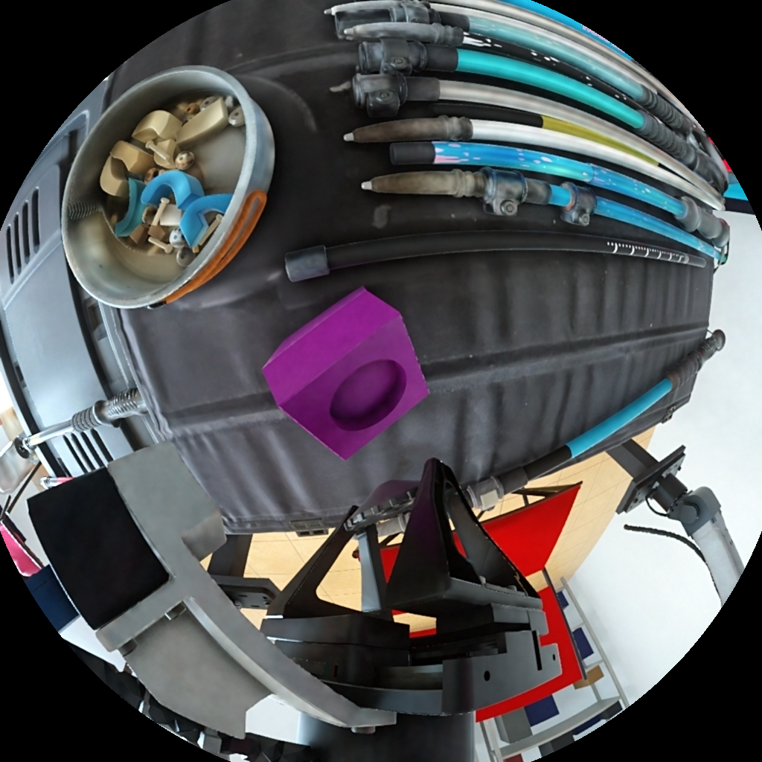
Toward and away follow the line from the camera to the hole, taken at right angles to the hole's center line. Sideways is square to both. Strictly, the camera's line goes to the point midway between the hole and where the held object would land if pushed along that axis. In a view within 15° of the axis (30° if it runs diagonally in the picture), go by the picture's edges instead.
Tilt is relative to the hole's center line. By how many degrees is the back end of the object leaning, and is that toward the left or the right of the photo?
13°, toward the left.
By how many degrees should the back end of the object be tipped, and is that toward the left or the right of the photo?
13°, toward the right.
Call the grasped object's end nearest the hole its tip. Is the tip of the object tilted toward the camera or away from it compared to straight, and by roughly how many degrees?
Toward the camera, 10°
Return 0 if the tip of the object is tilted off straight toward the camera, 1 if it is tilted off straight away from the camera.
0
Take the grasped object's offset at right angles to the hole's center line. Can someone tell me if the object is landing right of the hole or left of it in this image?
It's landing left of it.
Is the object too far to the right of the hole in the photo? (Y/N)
N
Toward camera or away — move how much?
24.7 mm toward the camera.
